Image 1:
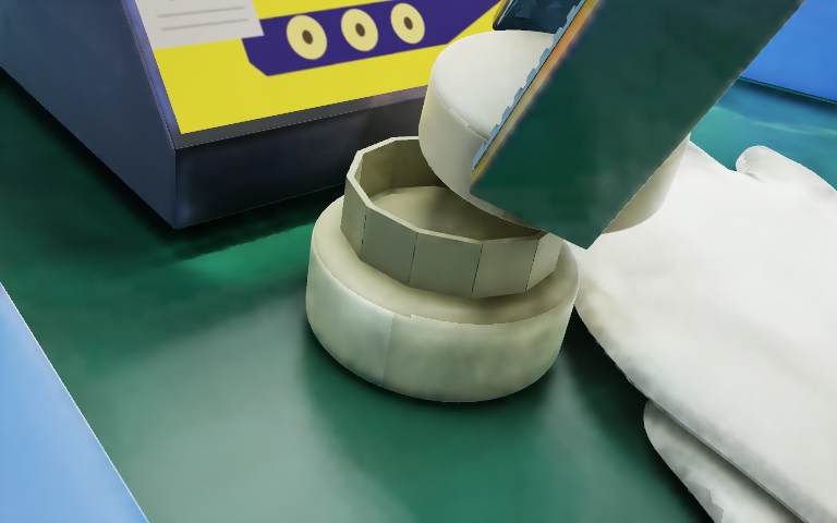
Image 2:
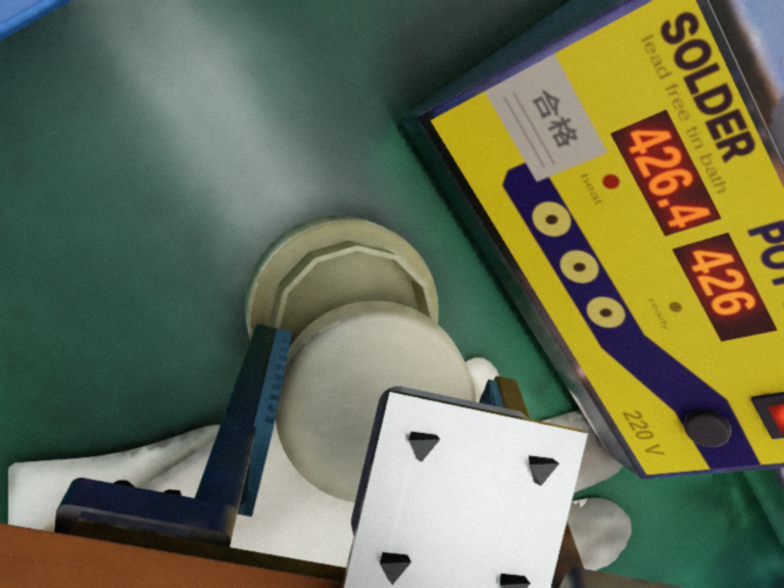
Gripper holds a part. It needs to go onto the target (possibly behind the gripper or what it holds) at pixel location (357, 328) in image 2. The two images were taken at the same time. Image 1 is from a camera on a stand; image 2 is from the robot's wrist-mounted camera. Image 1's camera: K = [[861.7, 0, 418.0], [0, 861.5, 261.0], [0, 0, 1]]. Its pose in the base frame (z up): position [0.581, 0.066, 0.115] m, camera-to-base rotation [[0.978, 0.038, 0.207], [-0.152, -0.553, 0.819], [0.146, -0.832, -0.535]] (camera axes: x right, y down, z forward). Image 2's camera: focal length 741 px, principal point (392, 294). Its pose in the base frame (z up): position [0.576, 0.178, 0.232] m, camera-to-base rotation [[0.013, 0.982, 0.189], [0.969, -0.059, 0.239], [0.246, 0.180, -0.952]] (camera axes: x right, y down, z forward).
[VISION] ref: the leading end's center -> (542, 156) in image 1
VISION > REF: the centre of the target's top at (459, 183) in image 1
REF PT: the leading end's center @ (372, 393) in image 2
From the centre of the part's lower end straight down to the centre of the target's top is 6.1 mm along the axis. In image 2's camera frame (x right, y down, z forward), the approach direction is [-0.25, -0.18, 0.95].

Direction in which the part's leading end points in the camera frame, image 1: [-0.17, 0.74, 0.65]
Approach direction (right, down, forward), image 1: [-0.15, 0.83, 0.53]
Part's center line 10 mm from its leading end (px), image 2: (375, 405)
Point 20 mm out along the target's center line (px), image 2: (373, 346)
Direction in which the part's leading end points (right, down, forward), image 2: [-0.10, -0.19, 0.98]
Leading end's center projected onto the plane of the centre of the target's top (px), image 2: (367, 386)
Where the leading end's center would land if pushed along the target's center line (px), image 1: (535, 182)
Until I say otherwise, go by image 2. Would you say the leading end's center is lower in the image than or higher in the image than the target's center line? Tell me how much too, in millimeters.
17.0 mm lower
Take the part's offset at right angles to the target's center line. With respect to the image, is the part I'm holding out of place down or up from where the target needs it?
down
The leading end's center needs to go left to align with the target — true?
Yes
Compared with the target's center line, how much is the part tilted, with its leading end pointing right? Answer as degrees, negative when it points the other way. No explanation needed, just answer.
+8
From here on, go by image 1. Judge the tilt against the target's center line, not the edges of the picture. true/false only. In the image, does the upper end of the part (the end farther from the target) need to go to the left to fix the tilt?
true
